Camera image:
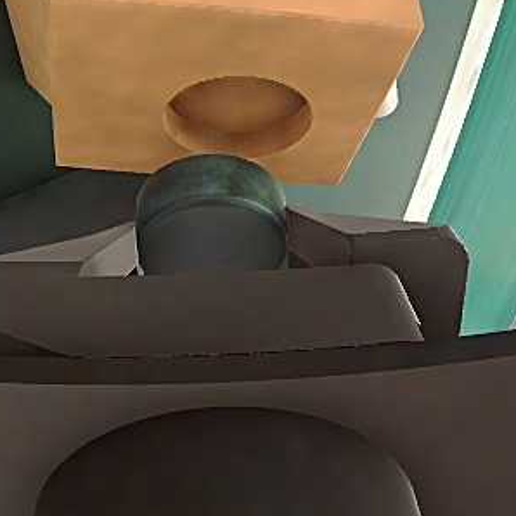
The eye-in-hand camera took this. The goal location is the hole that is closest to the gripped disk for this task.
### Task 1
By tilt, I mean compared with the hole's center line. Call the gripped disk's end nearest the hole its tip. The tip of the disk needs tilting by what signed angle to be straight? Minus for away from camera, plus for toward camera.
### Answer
+16°

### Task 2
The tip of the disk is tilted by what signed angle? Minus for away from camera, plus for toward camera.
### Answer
-16°

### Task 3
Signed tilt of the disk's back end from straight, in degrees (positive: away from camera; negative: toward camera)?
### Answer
-16°

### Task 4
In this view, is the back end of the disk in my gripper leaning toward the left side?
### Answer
No

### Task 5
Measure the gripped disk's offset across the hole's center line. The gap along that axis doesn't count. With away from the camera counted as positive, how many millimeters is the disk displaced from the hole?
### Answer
6 mm

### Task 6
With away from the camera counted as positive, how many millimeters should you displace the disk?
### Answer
-6 mm

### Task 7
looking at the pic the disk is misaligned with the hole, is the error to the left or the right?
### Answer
to the left
